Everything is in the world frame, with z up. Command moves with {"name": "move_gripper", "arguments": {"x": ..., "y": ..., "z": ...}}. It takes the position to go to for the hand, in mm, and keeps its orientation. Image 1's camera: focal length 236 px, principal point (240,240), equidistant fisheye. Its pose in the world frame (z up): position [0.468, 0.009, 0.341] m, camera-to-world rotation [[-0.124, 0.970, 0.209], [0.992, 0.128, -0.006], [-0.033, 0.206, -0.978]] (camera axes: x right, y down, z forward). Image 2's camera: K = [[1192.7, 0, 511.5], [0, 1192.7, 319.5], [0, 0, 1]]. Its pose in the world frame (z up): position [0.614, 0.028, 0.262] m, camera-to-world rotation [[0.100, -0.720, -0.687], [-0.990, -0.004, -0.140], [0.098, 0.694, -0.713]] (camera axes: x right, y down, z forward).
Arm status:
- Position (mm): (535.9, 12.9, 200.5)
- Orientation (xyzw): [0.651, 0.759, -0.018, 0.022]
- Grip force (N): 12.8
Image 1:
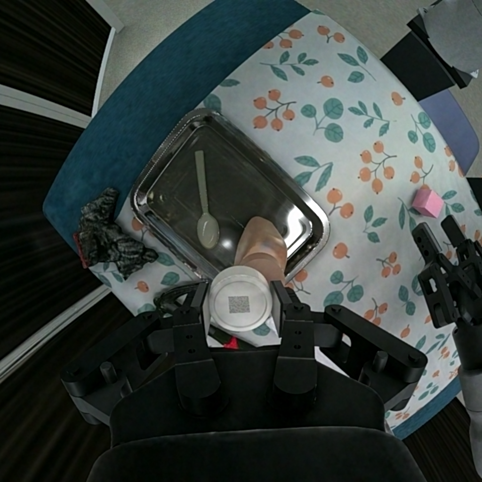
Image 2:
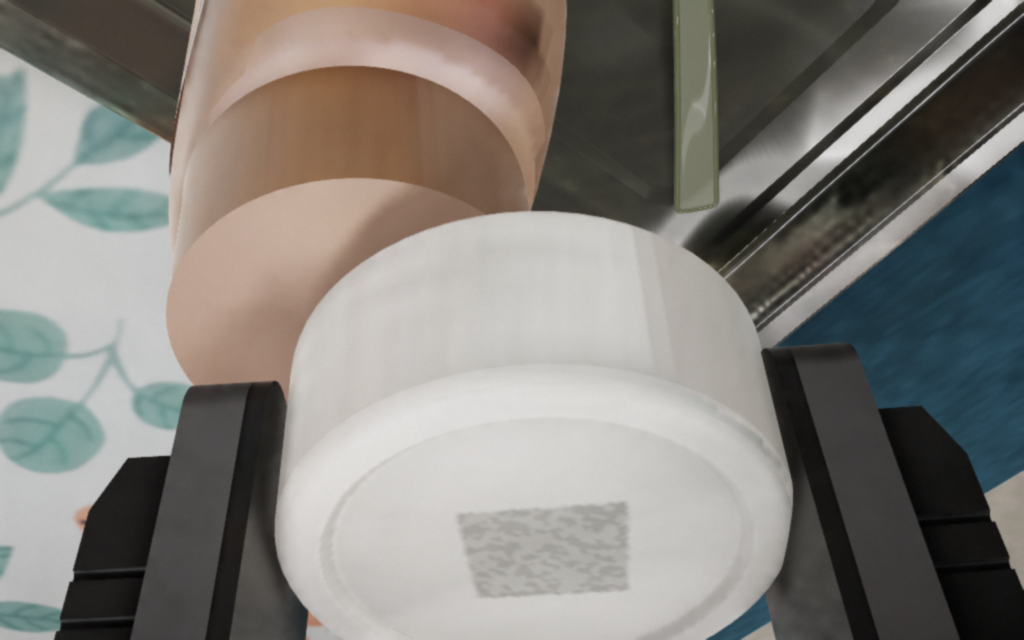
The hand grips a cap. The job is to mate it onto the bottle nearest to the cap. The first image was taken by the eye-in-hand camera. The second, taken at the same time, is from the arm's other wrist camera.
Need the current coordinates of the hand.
(535.9, 12.9, 200.5)

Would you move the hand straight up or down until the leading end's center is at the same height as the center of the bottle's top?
{"name": "move_gripper", "arguments": {"x": 535.9, "y": 12.9, "z": 187.6}}

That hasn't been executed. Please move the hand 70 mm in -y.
{"name": "move_gripper", "arguments": {"x": 535.9, "y": -57.1, "z": 200.5}}
